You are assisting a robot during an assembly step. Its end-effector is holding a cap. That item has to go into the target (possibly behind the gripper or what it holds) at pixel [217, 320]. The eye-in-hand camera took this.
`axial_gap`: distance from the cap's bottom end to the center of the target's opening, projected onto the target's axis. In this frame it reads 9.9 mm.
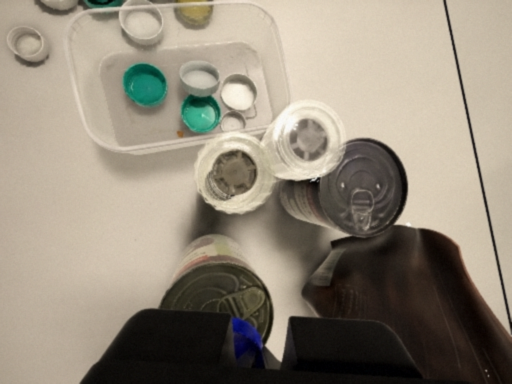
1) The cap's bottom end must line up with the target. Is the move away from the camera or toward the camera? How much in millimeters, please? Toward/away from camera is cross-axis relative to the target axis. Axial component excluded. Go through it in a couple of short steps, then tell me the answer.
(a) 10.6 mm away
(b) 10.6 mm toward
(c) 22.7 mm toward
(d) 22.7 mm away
Leading end at [229, 344], target at [217, 320]
Gap along the axis ≈ 9.9 mm
Pushed straight in, it lands at [228, 334]
Its miss has a component of 16.3 px away from the camera
Scale that way ≈ 1.54 px/mm
Offset = 16.3 / 1.54 = 10.6 mm
=> b
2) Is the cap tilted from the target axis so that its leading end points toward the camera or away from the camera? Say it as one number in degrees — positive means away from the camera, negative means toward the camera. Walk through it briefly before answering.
Leading end at [229, 344]
10 mm back along its center line: [227, 359]
If it were straight, that would be at [231, 355]
The difference has a component of 3.0 px away from the camera
At about 1.76 px/mm, that's 3.0 / 1.76 = 1.7 mm
Its back end leans asin(1.7 / 10) = 10° that way, so its leading end points toward the camera
=> -10
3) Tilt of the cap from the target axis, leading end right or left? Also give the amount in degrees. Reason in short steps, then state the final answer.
Leading end at [229, 344]
10 mm back along its center line: [227, 359]
If it were straight, that would be at [231, 355]
The difference has a component of 4.6 px left
At about 1.83 px/mm, that's 4.6 / 1.83 = 2.5 mm
Its back end leans asin(2.5 / 10) = 14° that way, so its leading end points right
=> Right, 14°
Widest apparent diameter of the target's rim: 122 px
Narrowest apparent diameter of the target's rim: 108 px
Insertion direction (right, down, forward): [-0.20, 0.01, 0.98]
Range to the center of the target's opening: 17.2 cm
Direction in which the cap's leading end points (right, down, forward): [0.03, -0.19, 0.98]
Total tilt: 17°
